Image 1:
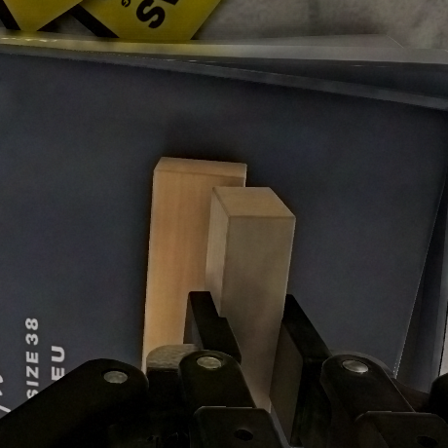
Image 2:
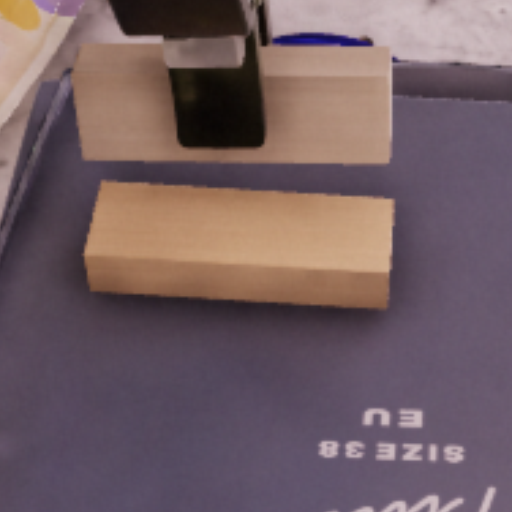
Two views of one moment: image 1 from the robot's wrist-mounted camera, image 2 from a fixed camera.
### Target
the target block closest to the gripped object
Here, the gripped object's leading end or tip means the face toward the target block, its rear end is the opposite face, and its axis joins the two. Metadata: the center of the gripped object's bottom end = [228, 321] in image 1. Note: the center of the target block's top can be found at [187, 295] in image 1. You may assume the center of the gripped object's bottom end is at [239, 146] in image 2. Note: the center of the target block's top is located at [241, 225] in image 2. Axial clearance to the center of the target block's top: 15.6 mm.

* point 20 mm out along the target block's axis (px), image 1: [180, 328]
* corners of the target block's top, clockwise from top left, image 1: [152, 168], [247, 176], [219, 406], [138, 394]
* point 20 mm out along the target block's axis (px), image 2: [239, 170]
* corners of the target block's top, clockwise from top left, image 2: [100, 178], [394, 196], [389, 274], [81, 255]
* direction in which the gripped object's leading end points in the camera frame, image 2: [0.00, 0.80, 0.60]
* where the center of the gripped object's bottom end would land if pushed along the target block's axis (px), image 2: [241, 189]
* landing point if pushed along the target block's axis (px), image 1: [230, 296]

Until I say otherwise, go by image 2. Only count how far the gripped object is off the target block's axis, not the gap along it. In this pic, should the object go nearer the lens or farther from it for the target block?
Nearer

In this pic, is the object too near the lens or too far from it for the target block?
Too far

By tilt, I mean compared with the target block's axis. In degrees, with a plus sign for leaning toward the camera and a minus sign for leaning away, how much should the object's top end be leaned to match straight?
+12°

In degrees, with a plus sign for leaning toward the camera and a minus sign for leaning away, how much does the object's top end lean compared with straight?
-12°

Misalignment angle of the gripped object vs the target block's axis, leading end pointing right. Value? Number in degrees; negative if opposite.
1

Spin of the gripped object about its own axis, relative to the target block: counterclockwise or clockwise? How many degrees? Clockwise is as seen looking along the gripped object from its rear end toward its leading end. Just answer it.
counterclockwise, 1 degree

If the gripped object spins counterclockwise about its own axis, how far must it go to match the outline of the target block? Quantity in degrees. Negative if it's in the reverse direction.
-1

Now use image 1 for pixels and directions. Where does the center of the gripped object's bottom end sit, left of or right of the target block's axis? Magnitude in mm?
right, 12.3 mm

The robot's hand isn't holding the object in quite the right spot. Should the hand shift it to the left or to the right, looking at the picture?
It should shift it to the left.
